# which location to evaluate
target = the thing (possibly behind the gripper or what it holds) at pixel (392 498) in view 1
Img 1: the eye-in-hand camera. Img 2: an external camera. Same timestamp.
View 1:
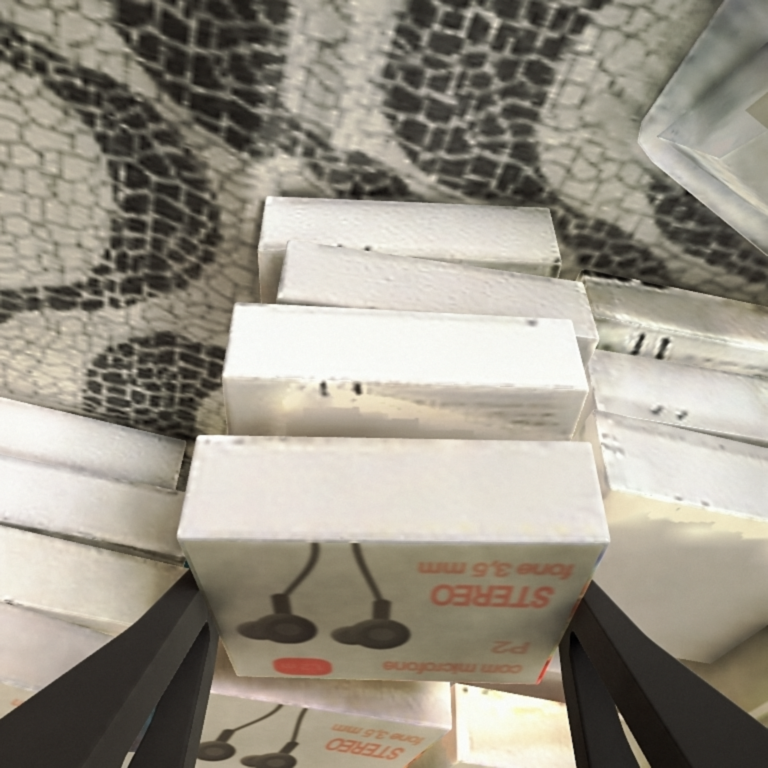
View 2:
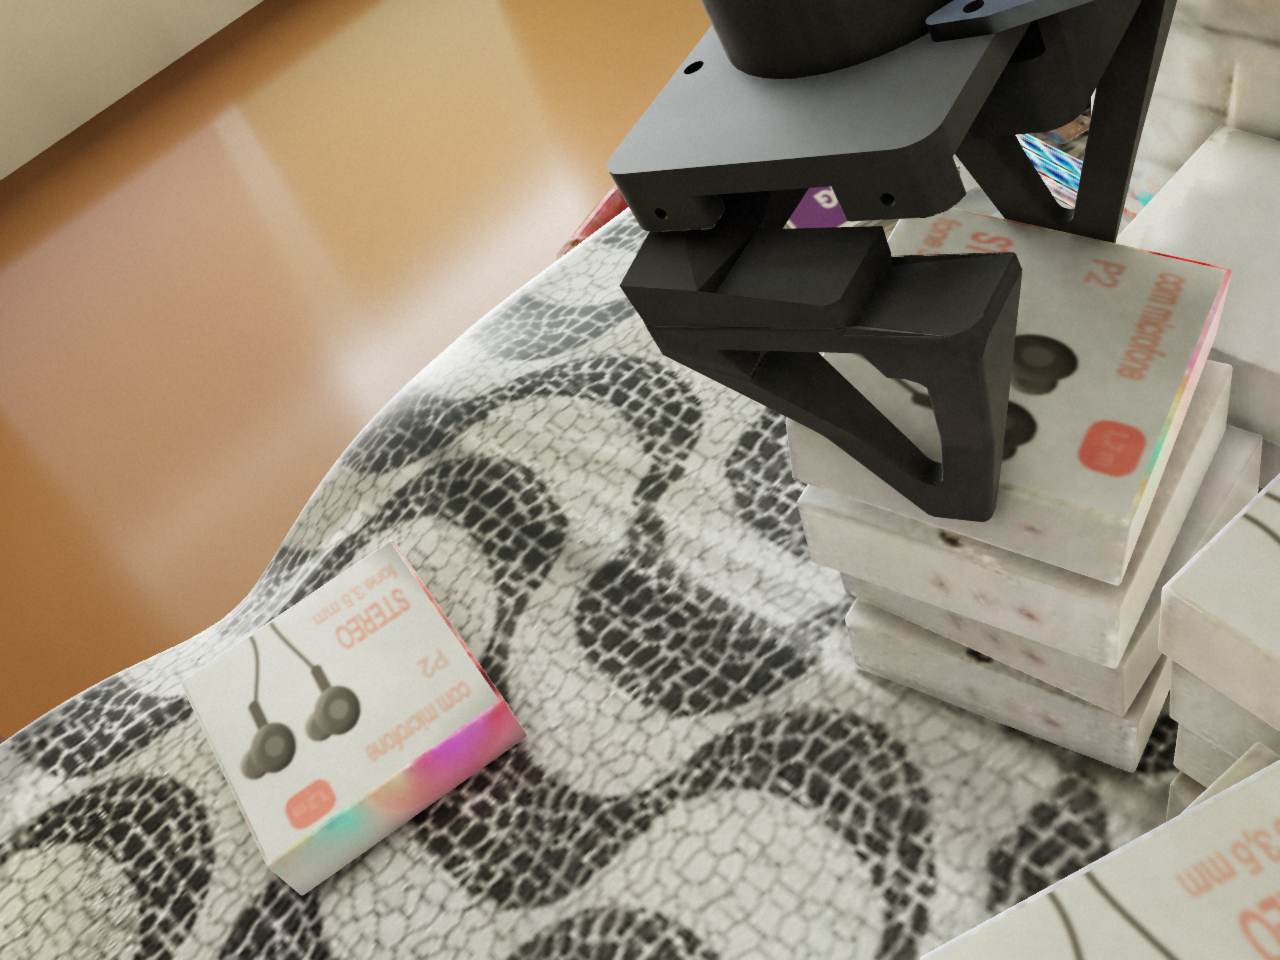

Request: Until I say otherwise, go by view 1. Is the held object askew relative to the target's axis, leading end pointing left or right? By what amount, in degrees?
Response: 1° right
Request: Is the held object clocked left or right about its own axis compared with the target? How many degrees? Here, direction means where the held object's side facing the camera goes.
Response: 3° left
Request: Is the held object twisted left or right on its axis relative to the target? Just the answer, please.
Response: Left
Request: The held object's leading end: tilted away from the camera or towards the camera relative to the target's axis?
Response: Towards
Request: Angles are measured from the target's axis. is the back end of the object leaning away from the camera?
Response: yes
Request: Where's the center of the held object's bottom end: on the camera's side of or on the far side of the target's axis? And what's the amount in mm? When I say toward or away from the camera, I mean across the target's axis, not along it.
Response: 1.0 mm to the camera's side
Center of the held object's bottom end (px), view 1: (390,528)
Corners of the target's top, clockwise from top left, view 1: (220,376), (588,393), (518,588), (244,578)
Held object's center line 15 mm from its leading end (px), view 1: (389,591)
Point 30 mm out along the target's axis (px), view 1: (393,616)
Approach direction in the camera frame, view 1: [0.00, -0.72, 0.70]
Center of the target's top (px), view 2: (1012,433)
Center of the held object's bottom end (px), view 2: (1005,408)
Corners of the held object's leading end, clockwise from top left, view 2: (912,263), (1216,335), (1119,588), (790,482)
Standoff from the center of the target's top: 9.1 mm
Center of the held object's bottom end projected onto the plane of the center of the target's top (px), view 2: (1006,434)
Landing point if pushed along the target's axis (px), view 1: (390,496)
